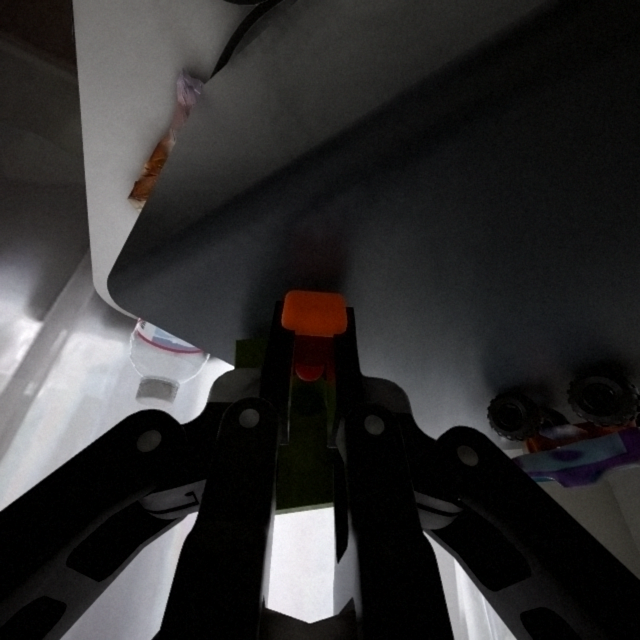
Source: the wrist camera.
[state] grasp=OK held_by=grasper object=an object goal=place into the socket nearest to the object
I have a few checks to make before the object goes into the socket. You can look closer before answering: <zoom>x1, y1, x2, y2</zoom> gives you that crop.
<zoom>220, 270, 400, 450</zoom>
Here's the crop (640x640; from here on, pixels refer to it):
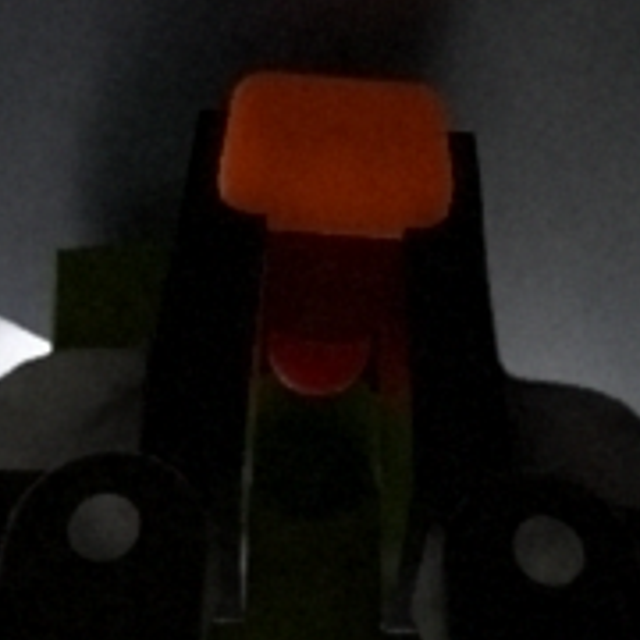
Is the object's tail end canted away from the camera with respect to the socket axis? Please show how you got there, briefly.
If it were straight, the object would be seen about 23° from end-on
It's seen about 45° from end-on
Its tail end leans 45 - 23 = 22° away from the camera, so its leading end points towards the camera
Answer: Yes
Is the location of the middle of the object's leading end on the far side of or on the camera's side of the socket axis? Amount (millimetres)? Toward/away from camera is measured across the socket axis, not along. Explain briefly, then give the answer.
Leading end at (314, 379), socket at (311, 437)
Gap along the axis ≈ 8.2 mm
Pushed straight in, it lands at (311, 410)
Its miss has a component of 26.6 px away from the camera
Scale that way ≈ 9.14 px/mm
Offset = 26.6 / 9.14 = 2.9 mm
Answer: 2.9 mm to the far side
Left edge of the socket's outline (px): (229, 428)
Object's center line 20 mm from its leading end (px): (330, 219)
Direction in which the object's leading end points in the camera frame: [-0.09, 0.82, 0.57]
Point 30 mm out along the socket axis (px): (326, 307)
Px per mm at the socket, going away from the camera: 9.3
